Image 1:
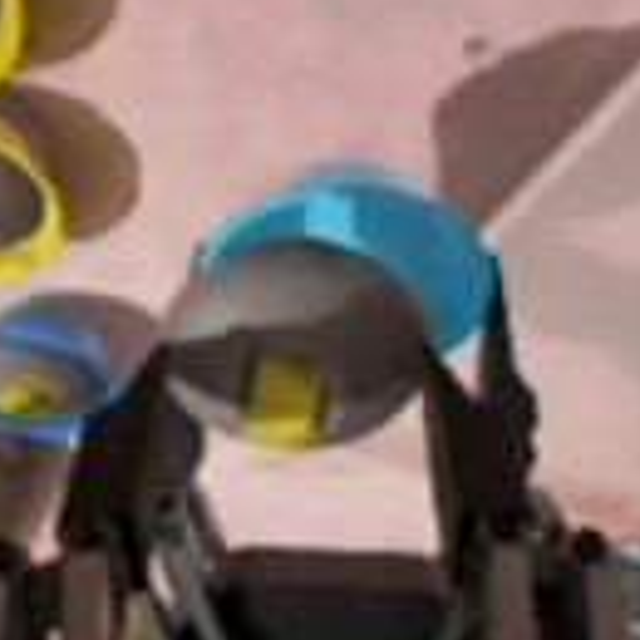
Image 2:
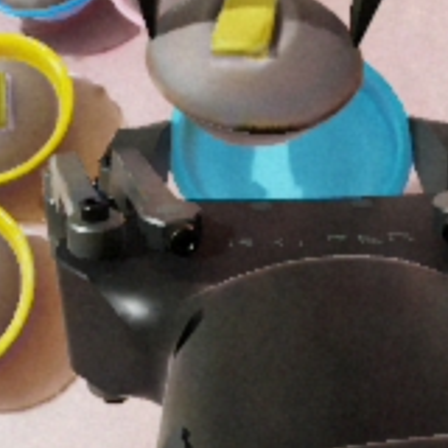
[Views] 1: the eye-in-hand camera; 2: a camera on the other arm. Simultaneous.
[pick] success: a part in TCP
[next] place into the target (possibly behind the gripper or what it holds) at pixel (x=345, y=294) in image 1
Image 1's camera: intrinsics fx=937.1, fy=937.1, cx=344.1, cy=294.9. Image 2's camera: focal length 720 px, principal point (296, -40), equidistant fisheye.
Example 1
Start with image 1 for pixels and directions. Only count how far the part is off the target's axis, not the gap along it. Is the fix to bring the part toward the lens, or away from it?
Away from the lens, 7.4 mm.

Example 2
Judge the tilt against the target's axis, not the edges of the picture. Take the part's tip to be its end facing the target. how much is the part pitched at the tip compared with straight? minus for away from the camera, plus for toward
-13°

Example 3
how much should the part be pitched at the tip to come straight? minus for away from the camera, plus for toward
+13°

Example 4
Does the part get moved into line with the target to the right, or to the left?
right

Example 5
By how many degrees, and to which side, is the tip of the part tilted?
3° to the left
